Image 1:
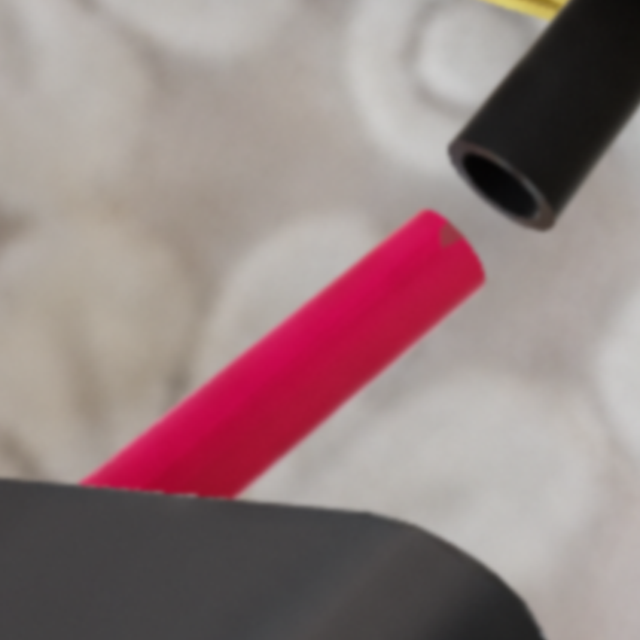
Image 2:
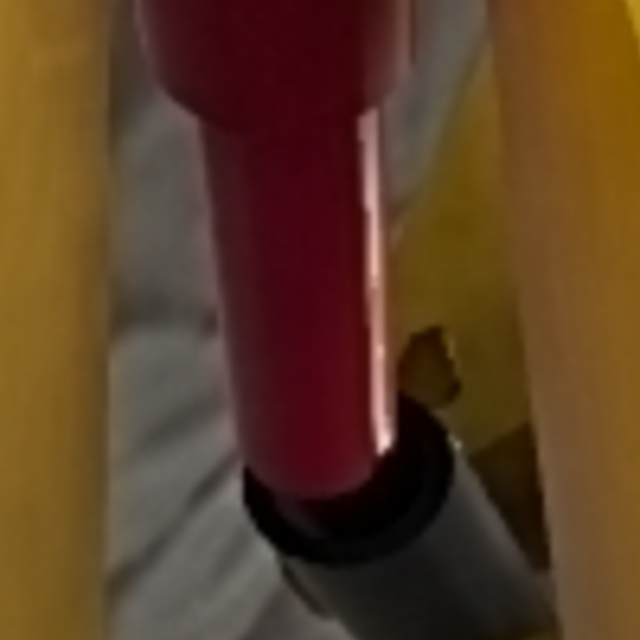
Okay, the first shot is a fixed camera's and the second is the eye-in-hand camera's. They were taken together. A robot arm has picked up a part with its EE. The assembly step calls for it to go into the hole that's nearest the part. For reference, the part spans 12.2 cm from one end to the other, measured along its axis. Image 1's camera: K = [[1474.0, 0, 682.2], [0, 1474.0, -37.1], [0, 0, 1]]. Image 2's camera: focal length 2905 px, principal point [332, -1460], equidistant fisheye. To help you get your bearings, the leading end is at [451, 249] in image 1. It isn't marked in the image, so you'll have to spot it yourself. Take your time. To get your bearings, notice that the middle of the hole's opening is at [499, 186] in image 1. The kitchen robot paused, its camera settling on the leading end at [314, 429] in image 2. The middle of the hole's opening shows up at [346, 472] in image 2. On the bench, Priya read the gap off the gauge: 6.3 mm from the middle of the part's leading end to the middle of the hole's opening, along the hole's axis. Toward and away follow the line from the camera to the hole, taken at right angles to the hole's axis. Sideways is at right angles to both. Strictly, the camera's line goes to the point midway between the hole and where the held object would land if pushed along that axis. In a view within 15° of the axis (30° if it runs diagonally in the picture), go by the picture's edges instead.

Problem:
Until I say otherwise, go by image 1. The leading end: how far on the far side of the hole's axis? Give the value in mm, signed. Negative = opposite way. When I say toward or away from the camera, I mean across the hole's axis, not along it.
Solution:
0
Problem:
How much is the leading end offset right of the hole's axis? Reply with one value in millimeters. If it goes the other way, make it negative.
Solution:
0
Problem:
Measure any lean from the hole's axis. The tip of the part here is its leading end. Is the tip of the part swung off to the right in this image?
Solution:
Yes.
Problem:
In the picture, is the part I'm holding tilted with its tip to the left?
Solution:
No
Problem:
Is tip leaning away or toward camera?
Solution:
away
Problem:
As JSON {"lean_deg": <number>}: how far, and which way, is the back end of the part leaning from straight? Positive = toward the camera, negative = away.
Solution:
{"lean_deg": 4}
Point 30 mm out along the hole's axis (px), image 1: [239, 521]
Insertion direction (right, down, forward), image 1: [0.53, -0.68, 0.51]
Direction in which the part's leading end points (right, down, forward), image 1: [0.66, -0.50, 0.56]
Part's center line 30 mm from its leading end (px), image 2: [286, 98]
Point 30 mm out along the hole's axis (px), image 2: [175, 231]
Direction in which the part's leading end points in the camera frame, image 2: [0.03, 0.90, 0.43]
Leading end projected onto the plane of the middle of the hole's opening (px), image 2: [346, 472]
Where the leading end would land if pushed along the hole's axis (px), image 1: [500, 186]
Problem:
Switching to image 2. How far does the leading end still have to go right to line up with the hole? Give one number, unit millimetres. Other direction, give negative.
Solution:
0
